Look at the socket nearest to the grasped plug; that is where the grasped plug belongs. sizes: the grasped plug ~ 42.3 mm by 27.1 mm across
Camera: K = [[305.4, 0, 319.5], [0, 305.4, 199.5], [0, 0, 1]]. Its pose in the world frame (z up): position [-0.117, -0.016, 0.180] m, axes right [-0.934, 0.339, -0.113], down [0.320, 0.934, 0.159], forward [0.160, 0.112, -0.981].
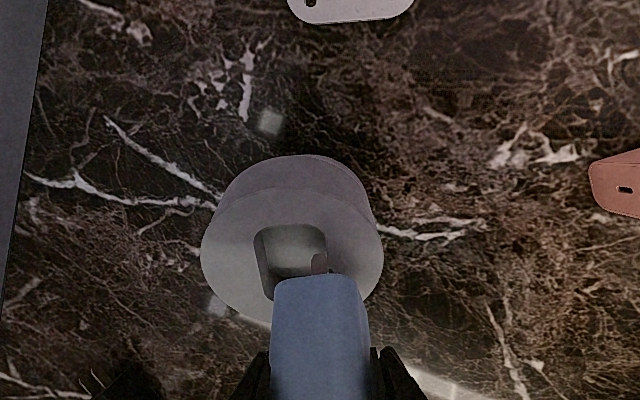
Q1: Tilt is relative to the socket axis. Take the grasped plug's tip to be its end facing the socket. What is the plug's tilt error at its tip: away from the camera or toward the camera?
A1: The tip is off by 18° toward the camera.
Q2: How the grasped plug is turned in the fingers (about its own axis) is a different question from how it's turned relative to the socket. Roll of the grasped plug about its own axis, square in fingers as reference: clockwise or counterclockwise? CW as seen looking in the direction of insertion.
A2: Counterclockwise
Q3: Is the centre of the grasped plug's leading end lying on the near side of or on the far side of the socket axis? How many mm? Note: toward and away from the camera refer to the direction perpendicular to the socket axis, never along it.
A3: 9 mm to the near side
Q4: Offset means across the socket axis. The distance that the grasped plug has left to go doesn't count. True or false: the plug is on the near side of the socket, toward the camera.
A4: True
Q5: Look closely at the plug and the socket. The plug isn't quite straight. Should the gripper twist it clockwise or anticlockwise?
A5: clockwise
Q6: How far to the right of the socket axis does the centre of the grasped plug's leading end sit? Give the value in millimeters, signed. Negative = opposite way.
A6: +12
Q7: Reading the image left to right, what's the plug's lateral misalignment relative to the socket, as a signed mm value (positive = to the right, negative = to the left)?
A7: +12 mm
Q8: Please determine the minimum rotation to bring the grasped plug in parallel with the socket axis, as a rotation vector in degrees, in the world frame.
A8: [17, -7, 3]
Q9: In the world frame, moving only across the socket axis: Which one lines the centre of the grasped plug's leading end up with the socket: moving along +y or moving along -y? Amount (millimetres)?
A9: 3 mm +y
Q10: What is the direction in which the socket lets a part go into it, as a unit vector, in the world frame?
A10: [0.00, -0.39, -0.92]
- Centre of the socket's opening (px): [293, 267]
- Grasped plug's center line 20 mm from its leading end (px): [324, 313]
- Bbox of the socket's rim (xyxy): [253, 224, 328, 303]
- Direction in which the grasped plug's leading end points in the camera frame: [-0.01, -0.76, 0.66]
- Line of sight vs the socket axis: 43 degrees
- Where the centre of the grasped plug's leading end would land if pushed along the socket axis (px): [322, 252]
